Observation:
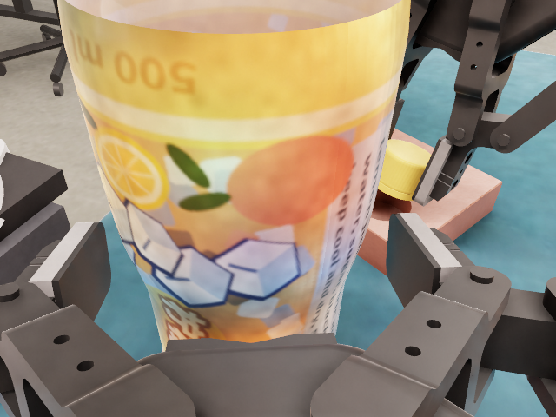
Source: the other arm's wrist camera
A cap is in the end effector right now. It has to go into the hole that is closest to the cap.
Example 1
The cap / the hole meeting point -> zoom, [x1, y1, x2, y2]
[330, 120, 470, 260]
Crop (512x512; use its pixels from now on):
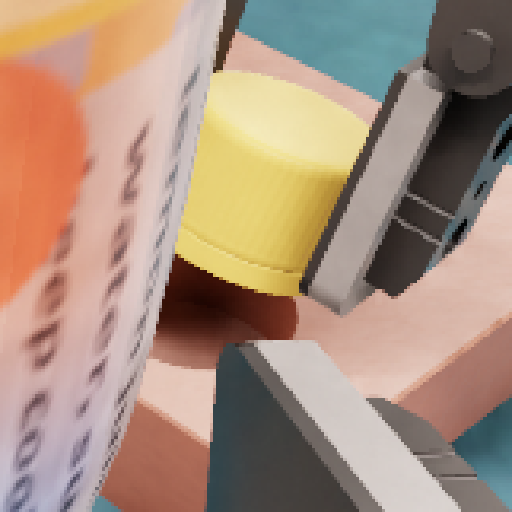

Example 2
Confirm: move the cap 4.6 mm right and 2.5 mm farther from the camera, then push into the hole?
No. That move goes the wrong way. Swing the cap's upper end 12 deg left and 10 deg closer to the camera, pivoting on its lower end. Shift the cap 4.6 mm left and 2.5 mm farther from the camera. Then slide it straight in.

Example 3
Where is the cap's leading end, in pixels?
(238, 237)

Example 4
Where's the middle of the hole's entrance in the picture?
(194, 303)

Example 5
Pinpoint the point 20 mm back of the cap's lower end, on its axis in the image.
(293, 119)

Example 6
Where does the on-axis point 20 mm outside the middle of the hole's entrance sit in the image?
(214, 198)

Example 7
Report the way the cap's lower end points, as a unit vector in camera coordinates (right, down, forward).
[-0.27, 0.81, 0.52]

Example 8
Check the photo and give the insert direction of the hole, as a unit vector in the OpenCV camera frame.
[-0.02, 0.77, 0.64]

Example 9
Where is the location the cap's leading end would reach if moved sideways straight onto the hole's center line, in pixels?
(209, 221)

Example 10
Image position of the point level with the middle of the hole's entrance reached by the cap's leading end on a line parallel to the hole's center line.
(222, 318)
